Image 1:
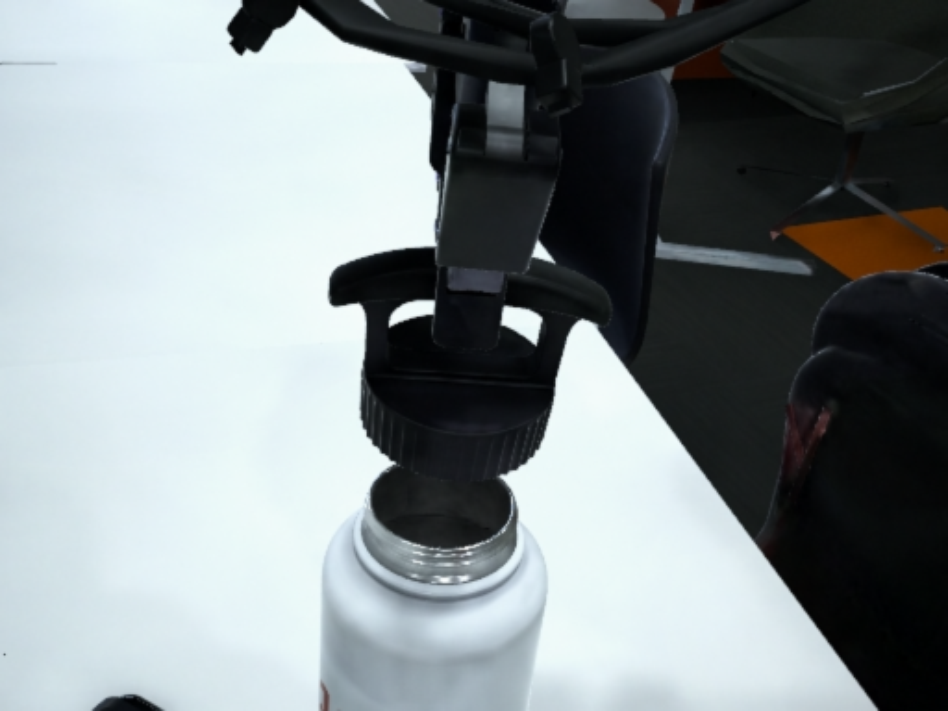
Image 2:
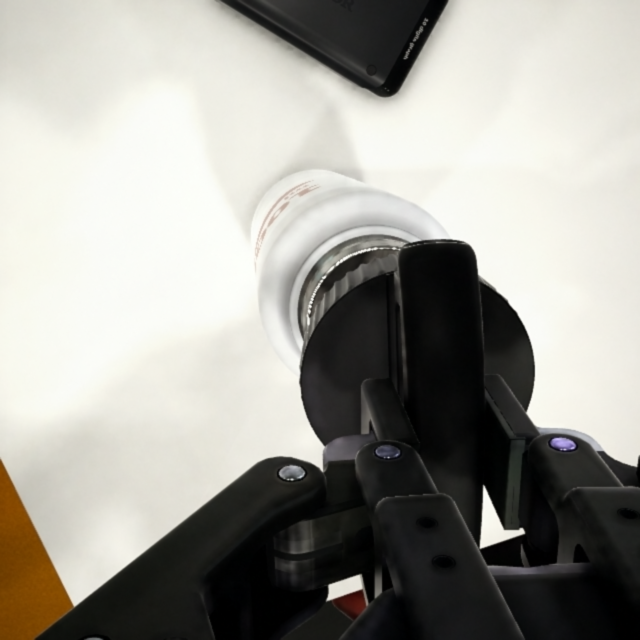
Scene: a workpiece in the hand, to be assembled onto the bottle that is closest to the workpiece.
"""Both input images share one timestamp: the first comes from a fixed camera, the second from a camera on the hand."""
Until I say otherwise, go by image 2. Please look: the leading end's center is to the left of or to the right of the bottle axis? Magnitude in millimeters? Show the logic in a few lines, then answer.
Leading end at (407, 355), bottle at (381, 320)
Gap along the axis ≈ 38.2 mm
Pushed straight on, it lands at (383, 323)
Its miss has a component of 1.4 px to the right
Scale that way ≈ 2.61 px/mm
Offset = 1.4 / 2.61 = 0.5 mm
=> right, 0.5 mm
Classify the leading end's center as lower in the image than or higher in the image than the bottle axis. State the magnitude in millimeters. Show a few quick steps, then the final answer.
Leading end at (407, 355), bottle at (381, 320)
Gap along the axis ≈ 38.2 mm
Pushed straight on, it lands at (383, 323)
Its miss has a component of 3.1 px toward the bottom of the picture
Scale that way ≈ 2.56 px/mm
Offset = 3.1 / 2.56 = 1.2 mm
=> lower, 1.2 mm
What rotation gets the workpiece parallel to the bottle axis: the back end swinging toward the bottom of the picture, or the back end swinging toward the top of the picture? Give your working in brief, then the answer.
Leading end at (407, 355)
50 mm back along its center line: (434, 426)
If it were straight, that would be at (455, 417)
The difference has a component of 8.3 px toward the bottom of the picture
At about 3.7 px/mm, that's 8.3 / 3.7 = 2.2 mm
Its back end leans asin(2.2 / 50) = 3° that way, so its leading end points toward the top of the picture
=> up
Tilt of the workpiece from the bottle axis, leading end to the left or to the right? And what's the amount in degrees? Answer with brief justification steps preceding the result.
Leading end at (407, 355)
50 mm back along its center line: (434, 426)
If it were straight, that would be at (455, 417)
The difference has a component of 19.7 px to the left
At about 3.89 px/mm, that's 19.7 / 3.89 = 5.1 mm
Its back end leans asin(5.1 / 50) = 6° that way, so its leading end points to the right
=> right, 6°
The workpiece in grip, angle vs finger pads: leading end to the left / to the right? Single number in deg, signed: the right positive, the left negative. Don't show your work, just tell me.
+1
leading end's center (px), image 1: (452, 417)
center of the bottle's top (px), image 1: (442, 499)
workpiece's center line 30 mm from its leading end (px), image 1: (462, 352)
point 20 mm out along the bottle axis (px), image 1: (445, 457)
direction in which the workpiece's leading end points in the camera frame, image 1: [-0.13, 0.79, 0.60]
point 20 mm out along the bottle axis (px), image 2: (393, 335)
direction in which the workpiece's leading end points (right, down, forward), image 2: [-0.01, -0.31, 0.95]
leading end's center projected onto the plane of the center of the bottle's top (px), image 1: (445, 499)
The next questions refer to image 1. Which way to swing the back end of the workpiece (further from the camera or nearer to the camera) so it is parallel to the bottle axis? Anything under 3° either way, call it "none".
further
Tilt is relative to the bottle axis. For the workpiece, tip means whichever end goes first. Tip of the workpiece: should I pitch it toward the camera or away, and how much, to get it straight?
Toward, 6°
